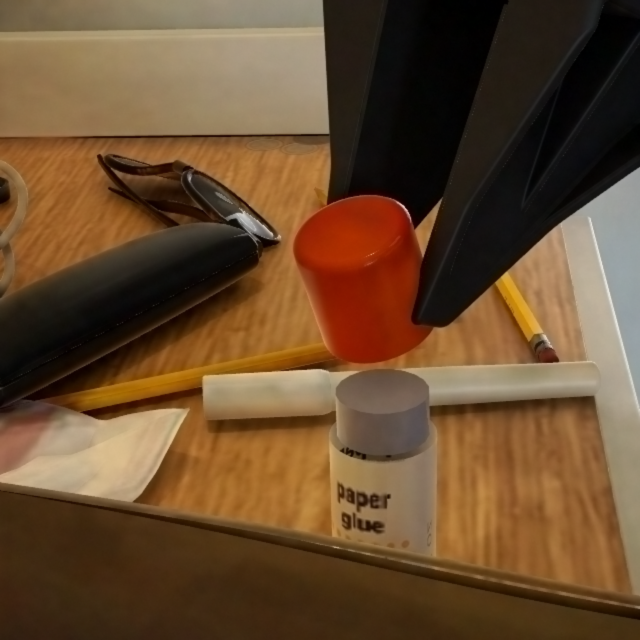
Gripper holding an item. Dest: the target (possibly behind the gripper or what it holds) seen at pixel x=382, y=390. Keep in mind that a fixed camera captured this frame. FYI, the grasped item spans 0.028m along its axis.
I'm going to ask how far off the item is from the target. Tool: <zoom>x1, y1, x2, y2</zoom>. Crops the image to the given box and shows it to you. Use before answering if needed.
<zoom>160, 170, 470, 480</zoom>
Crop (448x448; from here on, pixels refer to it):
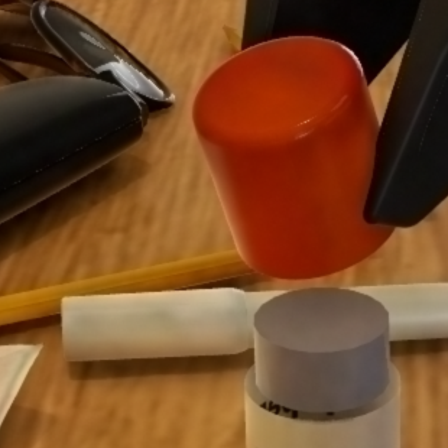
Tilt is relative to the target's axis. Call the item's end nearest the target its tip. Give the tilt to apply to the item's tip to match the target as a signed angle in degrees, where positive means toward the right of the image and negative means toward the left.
-14°
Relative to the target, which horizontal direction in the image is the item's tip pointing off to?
Right
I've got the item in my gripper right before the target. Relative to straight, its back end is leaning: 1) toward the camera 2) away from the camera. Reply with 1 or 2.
1
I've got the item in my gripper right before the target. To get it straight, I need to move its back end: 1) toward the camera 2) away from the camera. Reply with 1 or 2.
2
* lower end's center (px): (318,222)
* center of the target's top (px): (320,318)
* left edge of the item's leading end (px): (236,240)
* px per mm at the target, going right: 6.2
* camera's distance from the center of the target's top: 31.4 cm
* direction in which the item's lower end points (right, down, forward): [0.28, 0.75, 0.60]
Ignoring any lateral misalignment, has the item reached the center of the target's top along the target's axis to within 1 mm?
no
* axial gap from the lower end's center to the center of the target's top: 17.1 mm
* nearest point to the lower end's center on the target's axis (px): (318,222)
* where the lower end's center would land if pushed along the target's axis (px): (320,318)
